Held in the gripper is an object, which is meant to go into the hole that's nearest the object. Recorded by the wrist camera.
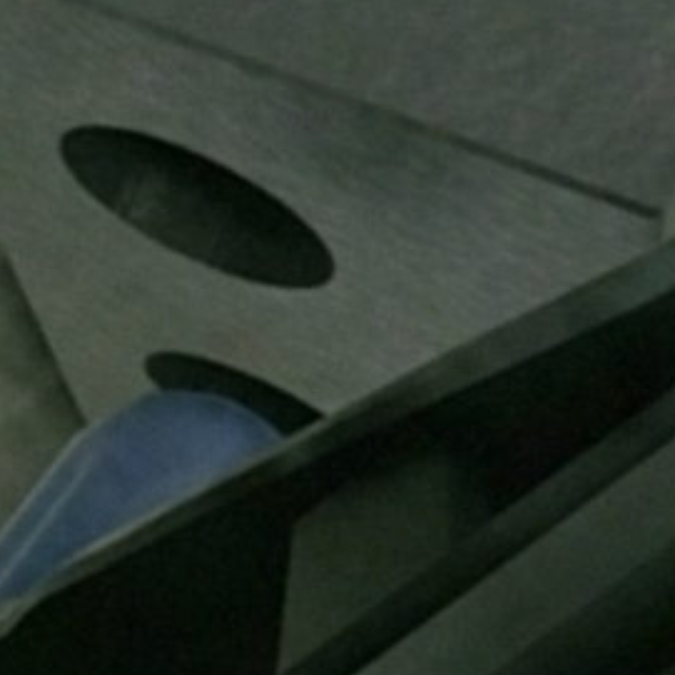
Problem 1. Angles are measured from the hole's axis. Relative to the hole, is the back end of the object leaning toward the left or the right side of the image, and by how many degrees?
Toward the left side, 10 degrees

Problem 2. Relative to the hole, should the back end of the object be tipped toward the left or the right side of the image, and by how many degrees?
Toward the right side, 10 degrees

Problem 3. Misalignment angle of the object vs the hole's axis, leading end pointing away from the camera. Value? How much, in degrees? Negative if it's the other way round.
2

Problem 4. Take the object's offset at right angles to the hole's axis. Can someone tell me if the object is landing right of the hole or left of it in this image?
It's landing right of it.

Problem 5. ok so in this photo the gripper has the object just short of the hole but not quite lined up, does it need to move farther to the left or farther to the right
farther to the left

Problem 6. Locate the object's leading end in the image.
[254, 440]

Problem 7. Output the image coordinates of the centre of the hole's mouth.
[195, 209]

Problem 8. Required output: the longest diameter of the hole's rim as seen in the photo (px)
306 px

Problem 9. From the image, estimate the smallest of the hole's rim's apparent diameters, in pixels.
99 px

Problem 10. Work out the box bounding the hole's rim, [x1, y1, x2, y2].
[59, 125, 335, 289]

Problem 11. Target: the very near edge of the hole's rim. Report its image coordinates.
[215, 161]

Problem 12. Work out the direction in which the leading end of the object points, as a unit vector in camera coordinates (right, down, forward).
[0.58, -0.76, 0.30]

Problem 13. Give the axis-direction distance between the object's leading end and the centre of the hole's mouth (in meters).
0.0138 m

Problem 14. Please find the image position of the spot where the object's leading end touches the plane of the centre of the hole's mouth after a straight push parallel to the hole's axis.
[333, 277]
